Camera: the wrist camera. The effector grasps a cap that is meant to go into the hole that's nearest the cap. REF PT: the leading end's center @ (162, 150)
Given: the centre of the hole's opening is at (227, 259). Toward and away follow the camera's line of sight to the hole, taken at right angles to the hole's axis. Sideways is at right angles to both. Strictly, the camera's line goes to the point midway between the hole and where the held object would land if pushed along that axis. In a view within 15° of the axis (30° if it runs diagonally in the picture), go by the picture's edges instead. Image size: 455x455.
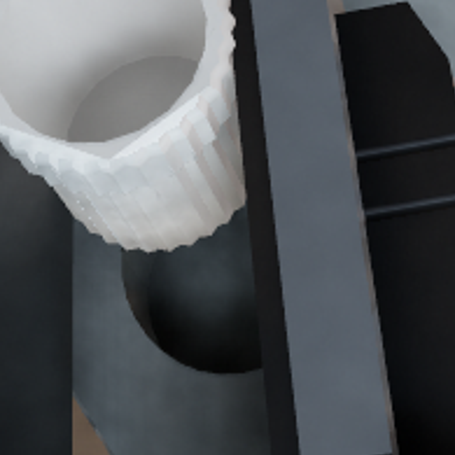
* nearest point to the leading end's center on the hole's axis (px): (193, 203)
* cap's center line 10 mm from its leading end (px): (129, 91)

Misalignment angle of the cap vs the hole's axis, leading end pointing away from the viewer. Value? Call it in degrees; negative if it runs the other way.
-7

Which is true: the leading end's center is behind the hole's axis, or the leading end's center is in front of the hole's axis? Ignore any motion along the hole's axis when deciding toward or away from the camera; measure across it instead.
behind

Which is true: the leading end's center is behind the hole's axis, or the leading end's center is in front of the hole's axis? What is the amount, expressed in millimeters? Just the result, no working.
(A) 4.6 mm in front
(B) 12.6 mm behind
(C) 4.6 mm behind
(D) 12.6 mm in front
C

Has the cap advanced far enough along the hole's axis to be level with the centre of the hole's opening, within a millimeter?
no
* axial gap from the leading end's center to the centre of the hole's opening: 15.6 mm
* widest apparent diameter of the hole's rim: 223 px
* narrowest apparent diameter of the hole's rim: 213 px
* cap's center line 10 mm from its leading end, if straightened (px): (135, 105)
